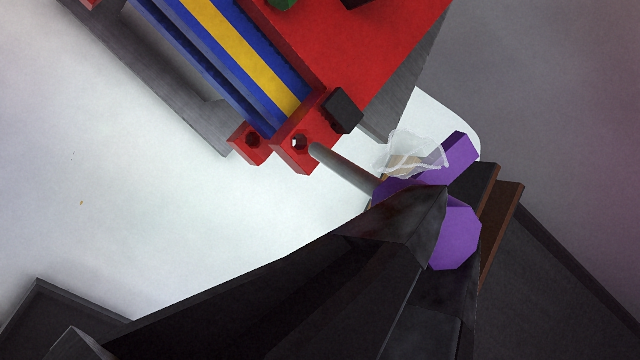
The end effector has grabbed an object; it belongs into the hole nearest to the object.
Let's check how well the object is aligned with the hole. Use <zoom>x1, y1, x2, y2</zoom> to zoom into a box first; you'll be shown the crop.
<zoom>250, 70, 370, 190</zoom>
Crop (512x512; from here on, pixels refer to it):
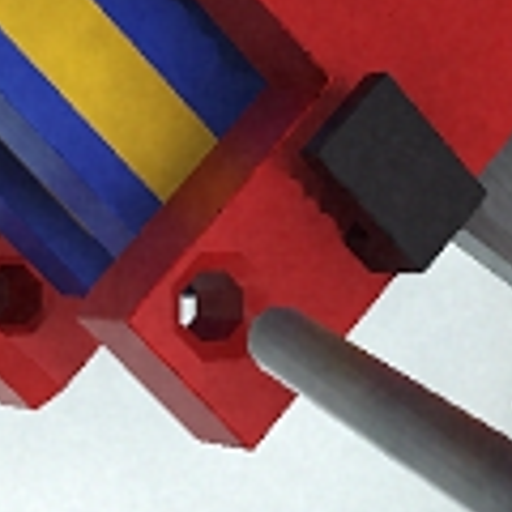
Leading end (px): (260, 326)
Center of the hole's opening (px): (221, 306)
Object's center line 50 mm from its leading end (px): (493, 478)
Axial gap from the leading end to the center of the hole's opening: 18 mm
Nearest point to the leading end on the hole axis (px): (307, 311)
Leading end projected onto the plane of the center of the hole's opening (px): (176, 320)
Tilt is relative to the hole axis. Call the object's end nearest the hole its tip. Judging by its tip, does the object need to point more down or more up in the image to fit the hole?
down
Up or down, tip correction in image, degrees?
Down 11°
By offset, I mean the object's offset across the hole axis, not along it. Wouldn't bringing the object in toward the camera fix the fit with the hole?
No
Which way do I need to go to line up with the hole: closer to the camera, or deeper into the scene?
Deeper into the scene.
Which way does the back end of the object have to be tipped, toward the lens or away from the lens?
Away from the lens
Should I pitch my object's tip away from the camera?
No.
